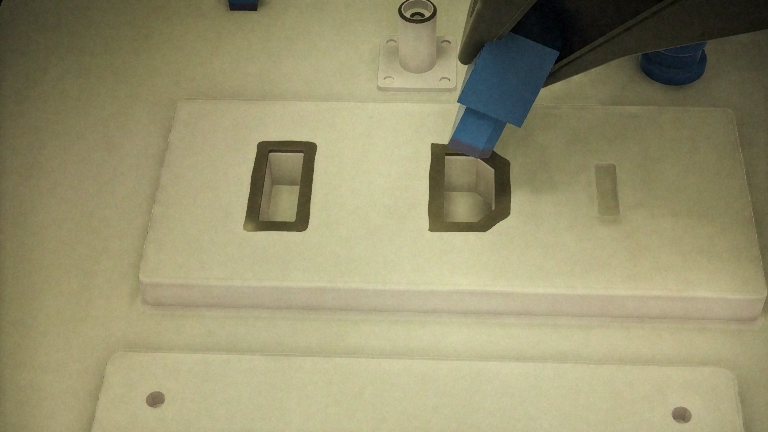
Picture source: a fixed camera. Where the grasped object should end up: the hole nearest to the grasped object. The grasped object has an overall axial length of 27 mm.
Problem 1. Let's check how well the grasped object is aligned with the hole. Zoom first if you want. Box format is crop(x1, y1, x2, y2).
crop(290, 0, 650, 360)
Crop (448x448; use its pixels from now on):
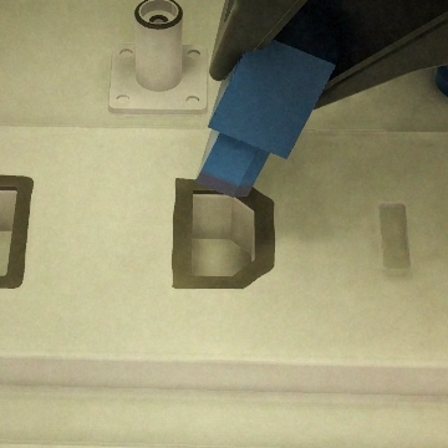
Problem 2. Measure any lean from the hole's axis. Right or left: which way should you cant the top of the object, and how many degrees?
Left, 21 degrees
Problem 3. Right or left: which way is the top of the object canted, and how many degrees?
Right, 21 degrees
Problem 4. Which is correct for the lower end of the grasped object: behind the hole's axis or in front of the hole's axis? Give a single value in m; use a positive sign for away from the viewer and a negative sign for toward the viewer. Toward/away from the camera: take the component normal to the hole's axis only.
-0.0001
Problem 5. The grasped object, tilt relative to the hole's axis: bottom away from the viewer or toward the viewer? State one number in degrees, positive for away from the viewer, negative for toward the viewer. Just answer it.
-14
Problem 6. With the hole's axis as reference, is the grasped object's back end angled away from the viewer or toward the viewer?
Away
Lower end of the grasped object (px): (227, 167)
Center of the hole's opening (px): (223, 232)
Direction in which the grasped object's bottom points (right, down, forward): [-0.35, 0.76, 0.55]
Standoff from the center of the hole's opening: 0.0149 m
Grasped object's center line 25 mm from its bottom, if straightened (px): (232, 40)
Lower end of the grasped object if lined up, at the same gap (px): (225, 166)
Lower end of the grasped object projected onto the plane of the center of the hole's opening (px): (224, 233)
